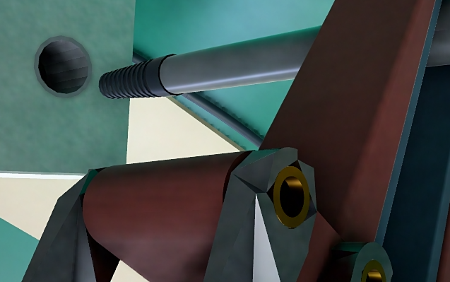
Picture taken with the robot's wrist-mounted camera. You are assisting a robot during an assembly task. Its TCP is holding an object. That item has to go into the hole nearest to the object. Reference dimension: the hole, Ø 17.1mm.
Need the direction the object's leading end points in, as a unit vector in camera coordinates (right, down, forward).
[-0.80, 0.11, 0.59]
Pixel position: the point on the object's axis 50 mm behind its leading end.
x=222, y=66
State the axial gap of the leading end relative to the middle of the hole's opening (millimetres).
14 mm
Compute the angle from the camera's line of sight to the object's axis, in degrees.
35°
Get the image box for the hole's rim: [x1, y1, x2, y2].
[38, 40, 88, 93]
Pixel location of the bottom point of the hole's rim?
x=70, y=93
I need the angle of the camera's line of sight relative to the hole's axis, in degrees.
32°
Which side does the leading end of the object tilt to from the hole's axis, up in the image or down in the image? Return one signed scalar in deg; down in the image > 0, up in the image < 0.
-1
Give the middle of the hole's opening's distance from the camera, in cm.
21.1 cm
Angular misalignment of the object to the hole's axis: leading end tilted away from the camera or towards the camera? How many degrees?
0°
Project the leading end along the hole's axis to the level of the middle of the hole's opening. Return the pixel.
x=82, y=90
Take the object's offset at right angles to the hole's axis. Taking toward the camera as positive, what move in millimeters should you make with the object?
4 mm
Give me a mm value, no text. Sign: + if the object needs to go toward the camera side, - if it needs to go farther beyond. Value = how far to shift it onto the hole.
4
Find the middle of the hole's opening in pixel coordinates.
x=64, y=66
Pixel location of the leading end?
x=108, y=85
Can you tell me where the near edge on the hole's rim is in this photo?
x=38, y=71
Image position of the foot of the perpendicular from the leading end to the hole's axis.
x=90, y=60
